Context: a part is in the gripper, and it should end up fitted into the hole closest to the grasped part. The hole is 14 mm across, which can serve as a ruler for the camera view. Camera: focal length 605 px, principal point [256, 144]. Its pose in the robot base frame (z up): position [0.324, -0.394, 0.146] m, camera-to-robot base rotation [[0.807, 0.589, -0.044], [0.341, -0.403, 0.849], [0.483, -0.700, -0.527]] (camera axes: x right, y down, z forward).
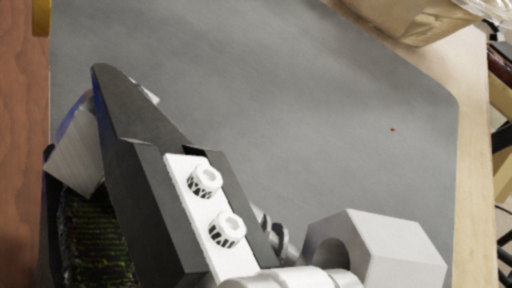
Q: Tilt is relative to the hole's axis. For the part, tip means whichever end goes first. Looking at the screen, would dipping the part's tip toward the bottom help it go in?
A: No

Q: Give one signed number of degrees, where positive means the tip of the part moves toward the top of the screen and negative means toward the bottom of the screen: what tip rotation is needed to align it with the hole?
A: 26

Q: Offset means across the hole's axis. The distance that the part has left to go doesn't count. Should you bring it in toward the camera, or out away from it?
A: In toward the camera

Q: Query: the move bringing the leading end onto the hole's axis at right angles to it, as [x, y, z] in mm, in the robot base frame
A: [2.7, -3.4, 6.6]

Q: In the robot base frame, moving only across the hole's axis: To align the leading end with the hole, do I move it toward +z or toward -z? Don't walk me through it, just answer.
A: +z

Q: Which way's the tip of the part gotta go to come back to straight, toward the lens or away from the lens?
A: Away

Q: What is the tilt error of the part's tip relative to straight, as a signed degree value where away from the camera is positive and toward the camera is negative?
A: -17°

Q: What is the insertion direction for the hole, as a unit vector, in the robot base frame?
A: [0.78, 0.63, 0.00]

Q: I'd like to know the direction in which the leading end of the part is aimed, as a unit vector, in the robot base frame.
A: [0.98, 0.16, -0.08]

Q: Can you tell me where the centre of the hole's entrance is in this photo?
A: [329, 267]

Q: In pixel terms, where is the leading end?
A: [301, 268]

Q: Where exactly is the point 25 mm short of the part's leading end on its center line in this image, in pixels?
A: [215, 209]

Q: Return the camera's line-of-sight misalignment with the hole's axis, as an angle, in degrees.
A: 51

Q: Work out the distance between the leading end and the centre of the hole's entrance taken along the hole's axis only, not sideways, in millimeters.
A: 2.2

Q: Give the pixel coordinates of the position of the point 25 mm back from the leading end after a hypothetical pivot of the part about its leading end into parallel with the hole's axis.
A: [208, 256]

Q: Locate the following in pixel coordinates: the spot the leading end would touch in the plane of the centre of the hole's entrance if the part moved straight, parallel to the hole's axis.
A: [308, 269]
